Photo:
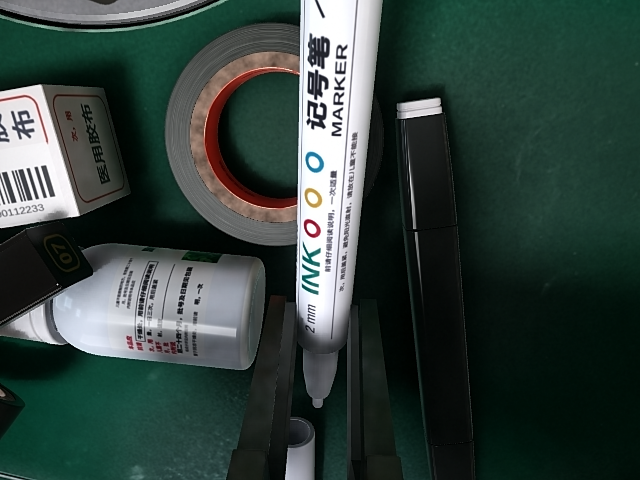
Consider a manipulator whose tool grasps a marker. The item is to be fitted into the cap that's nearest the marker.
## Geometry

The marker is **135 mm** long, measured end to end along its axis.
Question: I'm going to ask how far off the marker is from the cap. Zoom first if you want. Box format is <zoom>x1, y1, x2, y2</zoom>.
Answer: <zoom>220, 260, 440, 480</zoom>
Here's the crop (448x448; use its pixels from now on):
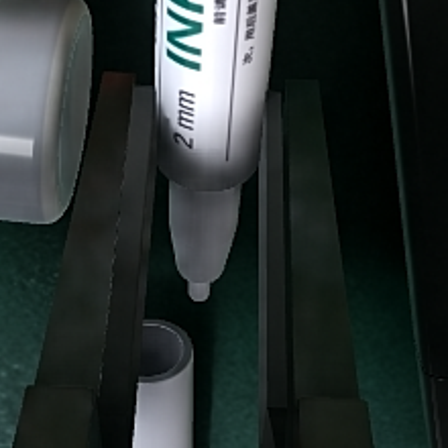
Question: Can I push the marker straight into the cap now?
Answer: No. Swing the marker's back end 2 degrees left and 12 degrees farther from the camera, pivoting on its leading end. Shift the marker 8.2 mm left and 5.9 mm farther from the camera. Then push it straight in.
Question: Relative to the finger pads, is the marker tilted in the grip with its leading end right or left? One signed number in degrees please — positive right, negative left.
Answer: -1
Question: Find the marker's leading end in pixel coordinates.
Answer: (198, 297)
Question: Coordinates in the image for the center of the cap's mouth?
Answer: (148, 349)
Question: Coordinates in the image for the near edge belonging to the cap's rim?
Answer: (148, 375)
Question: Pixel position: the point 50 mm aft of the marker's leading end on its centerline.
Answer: (213, 56)
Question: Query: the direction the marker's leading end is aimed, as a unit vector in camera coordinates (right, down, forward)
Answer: [-0.04, 0.81, 0.59]
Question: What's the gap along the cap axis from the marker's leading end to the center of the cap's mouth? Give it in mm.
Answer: 16.2 mm
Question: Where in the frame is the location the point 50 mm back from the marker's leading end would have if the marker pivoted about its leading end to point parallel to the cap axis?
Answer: (196, 12)
